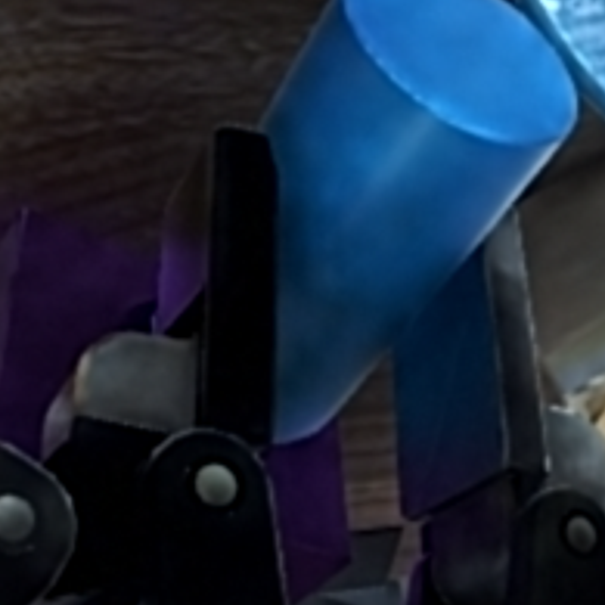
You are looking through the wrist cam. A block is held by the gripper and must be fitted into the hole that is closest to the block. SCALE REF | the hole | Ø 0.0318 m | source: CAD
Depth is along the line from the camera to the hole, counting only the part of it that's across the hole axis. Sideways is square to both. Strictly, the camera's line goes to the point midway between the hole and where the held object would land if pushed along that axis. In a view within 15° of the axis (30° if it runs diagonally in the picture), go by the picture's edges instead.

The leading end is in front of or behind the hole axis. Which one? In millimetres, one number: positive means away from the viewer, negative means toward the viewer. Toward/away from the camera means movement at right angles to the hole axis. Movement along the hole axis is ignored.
-6
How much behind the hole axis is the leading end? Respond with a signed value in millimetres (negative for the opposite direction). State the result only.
-6
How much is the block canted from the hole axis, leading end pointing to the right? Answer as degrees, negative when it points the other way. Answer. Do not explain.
5.1
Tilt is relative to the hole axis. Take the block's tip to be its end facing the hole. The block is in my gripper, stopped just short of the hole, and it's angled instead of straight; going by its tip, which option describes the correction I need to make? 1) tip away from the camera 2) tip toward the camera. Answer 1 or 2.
2
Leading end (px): (248, 354)
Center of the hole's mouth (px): (199, 382)
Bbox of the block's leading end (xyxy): [150, 272, 340, 444]
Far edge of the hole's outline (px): (242, 335)
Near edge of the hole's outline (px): (149, 436)
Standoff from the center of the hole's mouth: 16 mm
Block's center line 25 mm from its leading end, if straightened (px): (350, 242)
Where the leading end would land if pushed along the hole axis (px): (192, 415)
